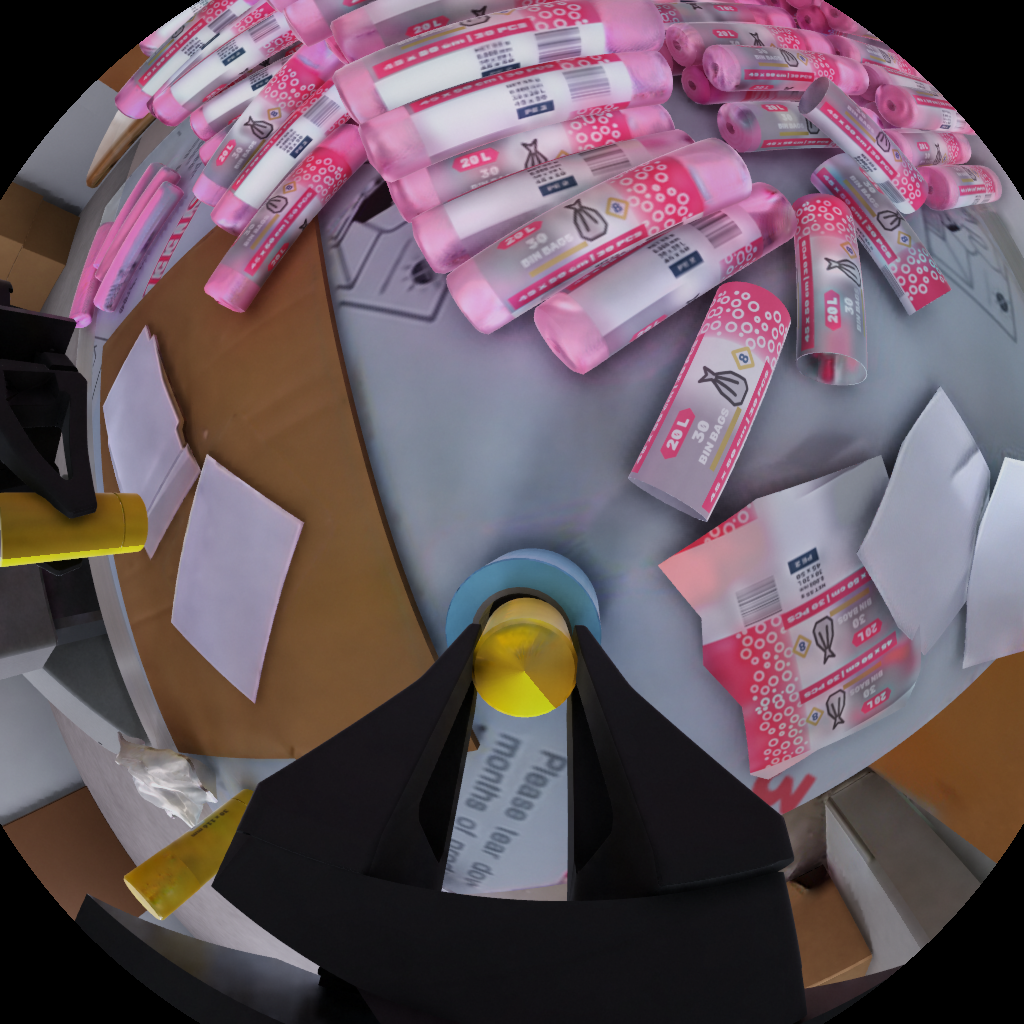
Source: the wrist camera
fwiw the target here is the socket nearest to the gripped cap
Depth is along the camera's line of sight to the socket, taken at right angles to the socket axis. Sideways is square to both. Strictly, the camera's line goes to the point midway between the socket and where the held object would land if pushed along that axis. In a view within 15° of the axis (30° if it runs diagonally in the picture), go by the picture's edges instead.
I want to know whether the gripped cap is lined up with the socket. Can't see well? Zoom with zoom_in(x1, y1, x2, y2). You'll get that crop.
zoom_in(450, 540, 650, 740)
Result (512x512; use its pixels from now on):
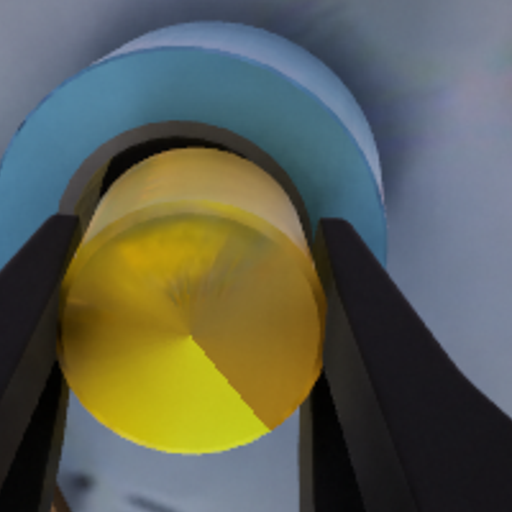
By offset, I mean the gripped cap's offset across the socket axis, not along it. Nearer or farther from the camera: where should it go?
farther
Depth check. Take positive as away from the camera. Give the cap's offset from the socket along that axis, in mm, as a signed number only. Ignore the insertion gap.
-1.0
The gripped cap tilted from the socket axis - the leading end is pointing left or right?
Left
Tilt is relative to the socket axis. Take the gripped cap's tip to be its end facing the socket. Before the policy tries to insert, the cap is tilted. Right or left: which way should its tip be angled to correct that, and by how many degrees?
Right, 5 degrees
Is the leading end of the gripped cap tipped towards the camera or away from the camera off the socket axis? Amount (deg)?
Away, 6°
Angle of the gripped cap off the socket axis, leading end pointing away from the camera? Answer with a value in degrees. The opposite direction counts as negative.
6
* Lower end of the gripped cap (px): (195, 253)
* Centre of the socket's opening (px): (181, 248)
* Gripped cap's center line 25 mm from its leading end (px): (191, 322)
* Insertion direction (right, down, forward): [0.18, -0.01, 0.98]
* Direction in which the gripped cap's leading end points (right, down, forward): [0.05, 0.04, 1.00]
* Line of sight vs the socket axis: 20°
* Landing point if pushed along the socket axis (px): (198, 247)
